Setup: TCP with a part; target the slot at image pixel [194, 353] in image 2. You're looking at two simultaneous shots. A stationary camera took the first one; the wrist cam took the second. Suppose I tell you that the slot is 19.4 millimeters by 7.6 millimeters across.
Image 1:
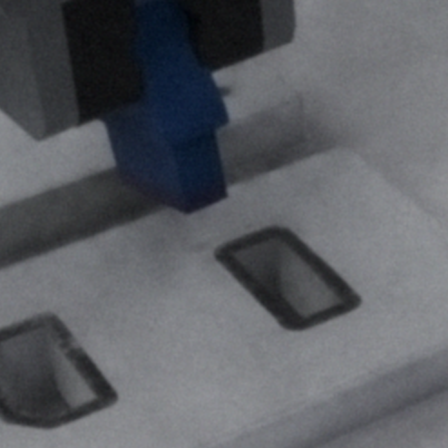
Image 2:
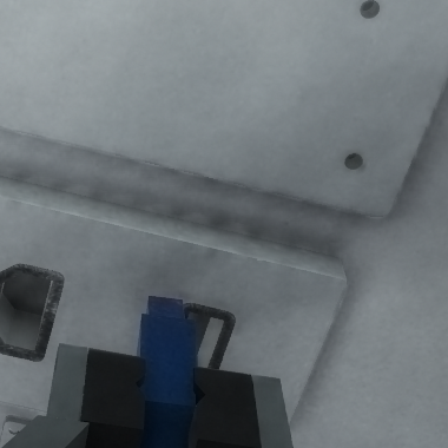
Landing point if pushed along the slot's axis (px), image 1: (184, 263)
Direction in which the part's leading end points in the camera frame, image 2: [0.01, -0.18, 0.98]
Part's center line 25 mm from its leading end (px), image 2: (163, 425)
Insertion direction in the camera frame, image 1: [0.08, 0.77, 0.64]
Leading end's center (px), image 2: (159, 341)
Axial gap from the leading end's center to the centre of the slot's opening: 12 mm
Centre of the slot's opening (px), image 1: (286, 275)

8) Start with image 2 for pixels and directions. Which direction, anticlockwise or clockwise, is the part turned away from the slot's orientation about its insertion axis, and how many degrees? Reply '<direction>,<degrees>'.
anticlockwise,7

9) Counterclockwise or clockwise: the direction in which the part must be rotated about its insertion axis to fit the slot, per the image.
clockwise

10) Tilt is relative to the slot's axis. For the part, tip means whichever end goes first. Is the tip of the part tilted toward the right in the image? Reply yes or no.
no

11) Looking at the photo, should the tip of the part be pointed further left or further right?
It should be pointed further right.

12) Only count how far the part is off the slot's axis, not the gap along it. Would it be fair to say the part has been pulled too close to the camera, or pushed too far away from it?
pulled

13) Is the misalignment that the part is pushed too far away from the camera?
No
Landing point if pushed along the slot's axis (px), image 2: (160, 300)
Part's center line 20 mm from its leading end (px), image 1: (139, 48)
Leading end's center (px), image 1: (173, 190)
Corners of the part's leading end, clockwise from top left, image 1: (120, 184), (159, 167), (229, 197), (187, 215)

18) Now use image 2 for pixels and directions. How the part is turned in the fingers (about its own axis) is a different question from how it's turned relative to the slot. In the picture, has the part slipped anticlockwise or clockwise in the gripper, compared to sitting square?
anticlockwise

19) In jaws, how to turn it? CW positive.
+2°

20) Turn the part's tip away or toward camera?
toward

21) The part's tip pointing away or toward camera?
away
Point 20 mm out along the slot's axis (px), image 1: (273, 149)
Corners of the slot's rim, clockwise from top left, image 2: (188, 312), (224, 320), (199, 392), (165, 384)

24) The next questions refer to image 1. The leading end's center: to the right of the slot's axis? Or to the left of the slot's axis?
Left

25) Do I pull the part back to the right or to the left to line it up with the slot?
right
